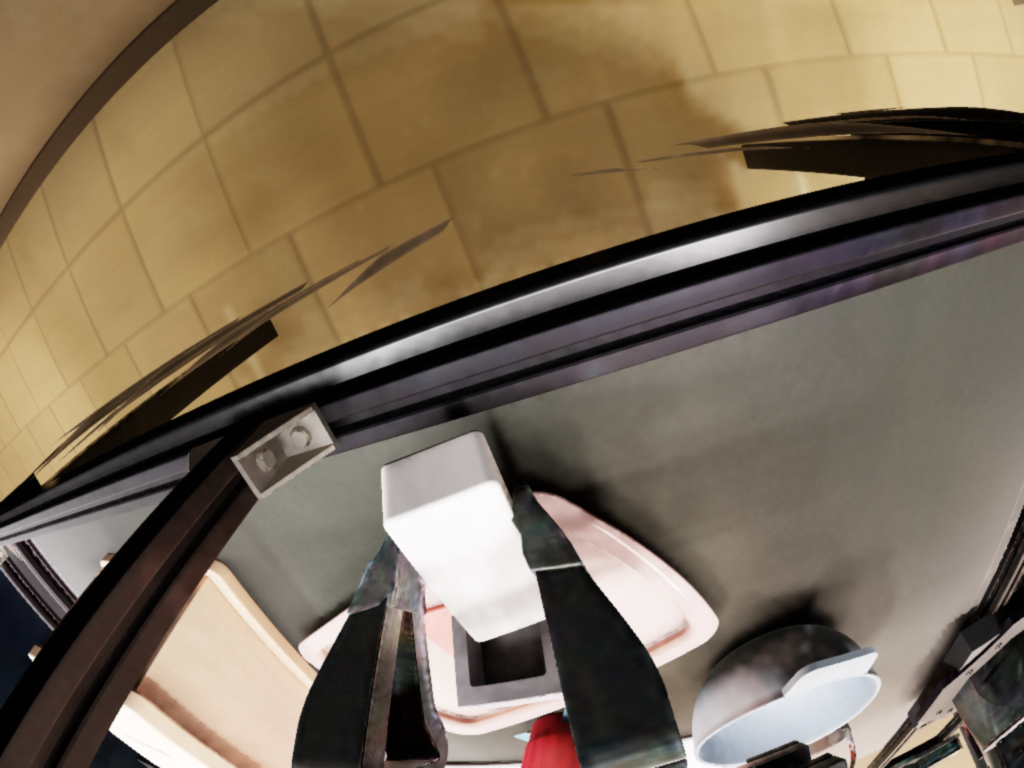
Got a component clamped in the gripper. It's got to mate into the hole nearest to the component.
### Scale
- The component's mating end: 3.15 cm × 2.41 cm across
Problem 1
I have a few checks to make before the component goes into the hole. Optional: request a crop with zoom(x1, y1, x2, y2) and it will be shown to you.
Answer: zoom(210, 348, 630, 768)
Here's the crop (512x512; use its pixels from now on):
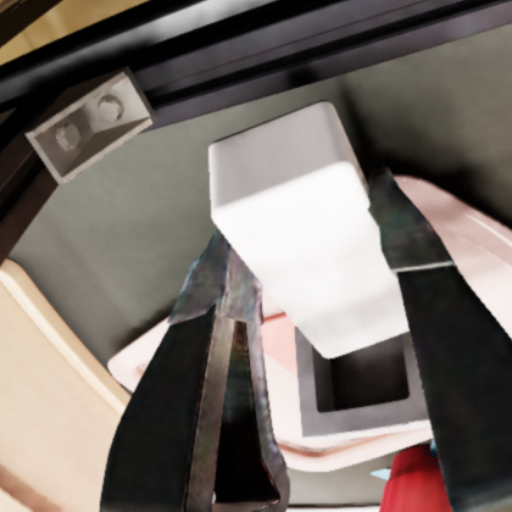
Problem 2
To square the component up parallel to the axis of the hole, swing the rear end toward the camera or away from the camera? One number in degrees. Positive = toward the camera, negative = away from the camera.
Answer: -6
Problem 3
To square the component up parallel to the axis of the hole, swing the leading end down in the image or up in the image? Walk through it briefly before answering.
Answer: Leading end at (366, 312)
50 mm back along its center line: (307, 215)
If it were straight, that would be at (262, 267)
The difference has a component of 64.4 px up in the image
At about 4.12 px/mm, that's 64.4 / 4.12 = 15.6 mm
Its rear end leans asin(15.6 / 50) = 18° that way, so its leading end points down in the image
Final answer: up
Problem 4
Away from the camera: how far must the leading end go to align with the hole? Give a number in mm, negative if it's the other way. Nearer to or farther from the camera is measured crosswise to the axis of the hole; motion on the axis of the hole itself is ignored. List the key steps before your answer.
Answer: Leading end at (366, 312), hole at (357, 369)
Gap along the axis ≈ 7.3 mm
Pushed straight in, it lands at (377, 316)
Its miss has a component of 2.4 px toward the camera
Scale that way ≈ 2.8 px/mm
Offset = 2.4 / 2.8 = 0.9 mm
Final answer: 0.9
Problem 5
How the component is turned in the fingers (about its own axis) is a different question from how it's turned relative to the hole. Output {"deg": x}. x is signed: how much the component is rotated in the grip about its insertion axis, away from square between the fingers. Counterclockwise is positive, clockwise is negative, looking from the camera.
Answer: {"deg": 10}
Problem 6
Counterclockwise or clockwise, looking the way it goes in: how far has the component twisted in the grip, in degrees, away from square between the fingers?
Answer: counterclockwise, 10 degrees
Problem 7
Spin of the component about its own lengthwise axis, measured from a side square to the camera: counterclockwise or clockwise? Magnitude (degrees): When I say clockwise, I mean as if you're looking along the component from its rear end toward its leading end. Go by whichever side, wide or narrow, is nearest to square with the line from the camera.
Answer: 12° clockwise
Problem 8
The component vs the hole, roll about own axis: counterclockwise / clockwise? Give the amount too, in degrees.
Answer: 14° counterclockwise
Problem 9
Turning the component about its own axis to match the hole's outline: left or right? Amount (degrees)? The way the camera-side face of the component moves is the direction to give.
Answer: 14° left
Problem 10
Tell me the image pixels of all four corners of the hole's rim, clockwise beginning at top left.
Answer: (311, 341), (399, 320), (410, 398), (317, 413)
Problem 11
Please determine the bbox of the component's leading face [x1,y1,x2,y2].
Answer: [311, 264, 426, 361]
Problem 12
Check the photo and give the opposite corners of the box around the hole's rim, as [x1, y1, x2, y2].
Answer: [311, 320, 410, 413]
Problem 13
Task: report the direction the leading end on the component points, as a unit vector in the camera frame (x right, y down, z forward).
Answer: [0.28, 0.79, 0.54]
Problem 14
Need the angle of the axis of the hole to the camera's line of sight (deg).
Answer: 31
